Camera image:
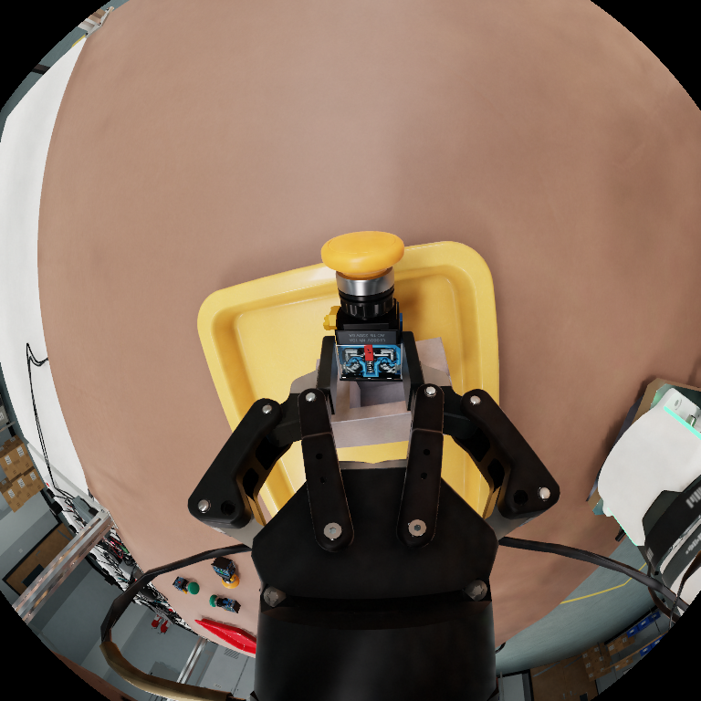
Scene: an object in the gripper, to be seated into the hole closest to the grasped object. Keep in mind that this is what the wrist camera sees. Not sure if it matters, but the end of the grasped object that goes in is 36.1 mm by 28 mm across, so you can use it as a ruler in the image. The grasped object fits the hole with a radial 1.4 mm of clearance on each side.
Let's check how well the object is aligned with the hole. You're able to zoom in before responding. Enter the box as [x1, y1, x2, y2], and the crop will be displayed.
[230, 180, 500, 450]
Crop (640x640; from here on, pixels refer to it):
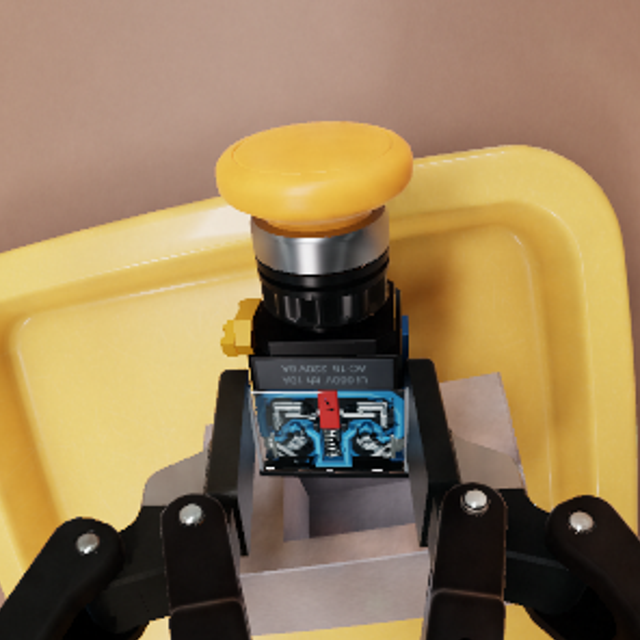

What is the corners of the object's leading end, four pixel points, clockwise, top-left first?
[276, 403], [408, 403], [408, 478], [260, 476]

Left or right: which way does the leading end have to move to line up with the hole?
left

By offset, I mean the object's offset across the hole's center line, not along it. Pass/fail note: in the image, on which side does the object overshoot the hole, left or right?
Right

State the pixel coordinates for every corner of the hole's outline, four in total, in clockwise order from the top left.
[284, 450], [412, 429], [423, 521], [283, 542]

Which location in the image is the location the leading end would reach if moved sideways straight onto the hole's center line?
[331, 440]

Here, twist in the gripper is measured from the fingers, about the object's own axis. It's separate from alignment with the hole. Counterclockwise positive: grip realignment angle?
+7°

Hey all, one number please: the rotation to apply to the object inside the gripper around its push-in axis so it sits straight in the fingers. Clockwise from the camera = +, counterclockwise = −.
-7°

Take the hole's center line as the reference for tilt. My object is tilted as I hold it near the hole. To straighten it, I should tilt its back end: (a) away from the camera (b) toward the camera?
b

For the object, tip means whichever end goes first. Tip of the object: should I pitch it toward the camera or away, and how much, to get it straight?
Away, 8°

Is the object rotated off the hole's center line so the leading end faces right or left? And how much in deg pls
left, 13°

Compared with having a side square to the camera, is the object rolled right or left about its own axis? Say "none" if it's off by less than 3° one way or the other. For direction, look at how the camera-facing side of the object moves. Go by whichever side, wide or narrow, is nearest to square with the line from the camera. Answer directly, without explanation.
left

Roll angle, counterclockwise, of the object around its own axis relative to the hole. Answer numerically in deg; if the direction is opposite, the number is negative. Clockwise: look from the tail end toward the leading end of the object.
-5

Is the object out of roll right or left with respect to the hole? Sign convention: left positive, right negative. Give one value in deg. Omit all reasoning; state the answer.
5

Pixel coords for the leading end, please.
[338, 438]

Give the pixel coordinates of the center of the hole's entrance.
[350, 484]

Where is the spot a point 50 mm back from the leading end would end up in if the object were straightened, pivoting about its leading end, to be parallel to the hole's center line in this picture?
[280, 299]

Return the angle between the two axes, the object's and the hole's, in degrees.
15°
